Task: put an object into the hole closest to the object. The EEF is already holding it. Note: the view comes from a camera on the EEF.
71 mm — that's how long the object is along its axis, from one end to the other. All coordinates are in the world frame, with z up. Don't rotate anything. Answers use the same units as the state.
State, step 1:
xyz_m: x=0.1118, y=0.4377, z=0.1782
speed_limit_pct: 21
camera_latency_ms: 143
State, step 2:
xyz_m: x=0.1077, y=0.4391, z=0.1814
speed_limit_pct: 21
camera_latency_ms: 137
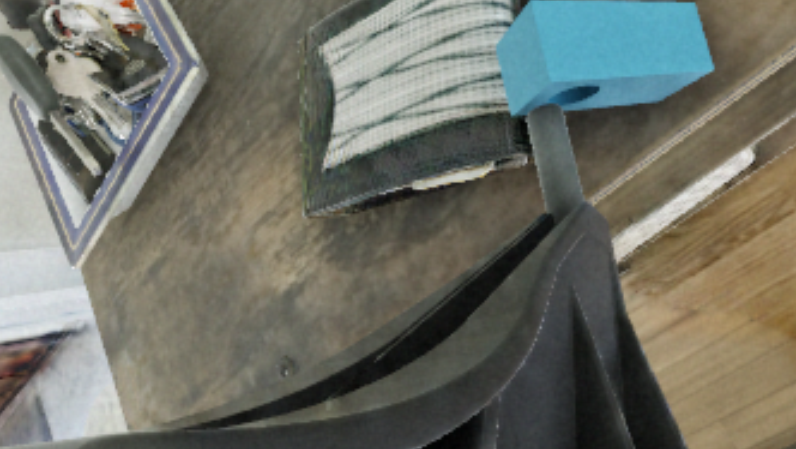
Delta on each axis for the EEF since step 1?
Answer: x=-0.0041, y=0.0014, z=0.0032

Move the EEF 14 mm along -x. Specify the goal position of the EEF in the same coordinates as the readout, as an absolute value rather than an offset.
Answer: x=0.0937, y=0.4391, z=0.1814

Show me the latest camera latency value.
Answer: 137 ms
